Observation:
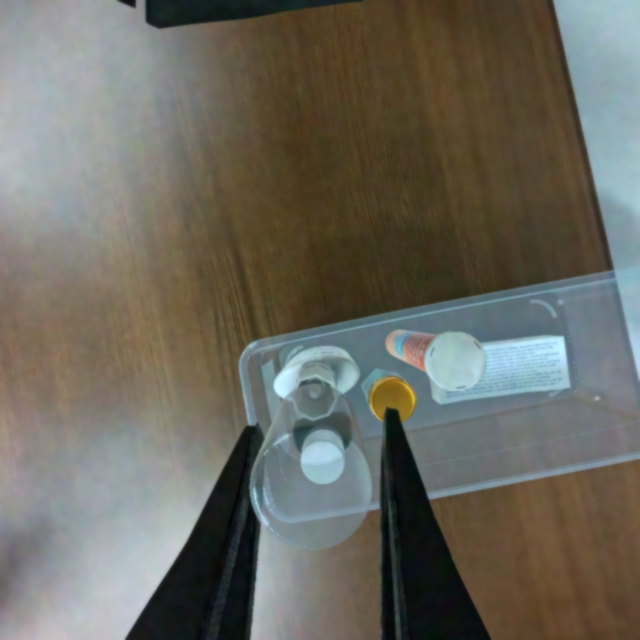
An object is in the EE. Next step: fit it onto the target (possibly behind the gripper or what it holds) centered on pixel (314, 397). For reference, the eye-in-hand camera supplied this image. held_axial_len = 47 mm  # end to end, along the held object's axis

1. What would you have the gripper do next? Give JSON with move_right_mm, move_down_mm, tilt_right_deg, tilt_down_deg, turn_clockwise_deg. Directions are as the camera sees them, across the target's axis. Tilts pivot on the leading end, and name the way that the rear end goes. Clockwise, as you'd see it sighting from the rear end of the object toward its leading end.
{"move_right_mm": -2.4, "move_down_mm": 2.6, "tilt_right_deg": 0, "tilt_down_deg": 0, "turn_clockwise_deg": 0}
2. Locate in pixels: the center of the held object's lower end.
[315, 424]
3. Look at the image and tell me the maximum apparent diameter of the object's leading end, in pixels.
82
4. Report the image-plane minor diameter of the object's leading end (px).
81
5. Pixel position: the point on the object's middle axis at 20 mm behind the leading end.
[314, 445]
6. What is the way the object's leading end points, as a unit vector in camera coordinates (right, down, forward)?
[0.01, 0.00, 1.00]
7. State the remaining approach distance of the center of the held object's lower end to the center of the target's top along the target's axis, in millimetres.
Can't tell exactly when looking along the axis: about 42 to 60 mm. A look from the side would settle it.
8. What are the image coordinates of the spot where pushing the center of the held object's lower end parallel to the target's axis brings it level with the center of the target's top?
[318, 392]
